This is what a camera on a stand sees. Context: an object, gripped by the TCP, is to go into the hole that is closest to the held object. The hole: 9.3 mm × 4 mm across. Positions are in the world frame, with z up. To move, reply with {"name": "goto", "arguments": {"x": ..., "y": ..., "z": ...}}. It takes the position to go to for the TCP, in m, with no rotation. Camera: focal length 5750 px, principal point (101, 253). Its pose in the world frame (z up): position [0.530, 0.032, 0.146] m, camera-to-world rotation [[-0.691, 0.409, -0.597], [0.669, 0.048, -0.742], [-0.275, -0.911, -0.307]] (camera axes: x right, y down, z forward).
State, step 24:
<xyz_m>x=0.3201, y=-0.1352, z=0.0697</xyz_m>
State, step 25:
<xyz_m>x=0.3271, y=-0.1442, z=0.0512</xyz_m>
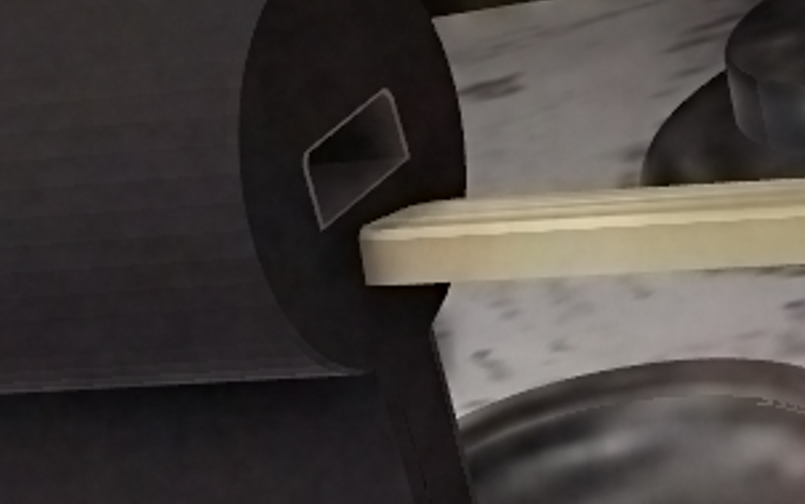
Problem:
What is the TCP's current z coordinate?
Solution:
0.0512 m
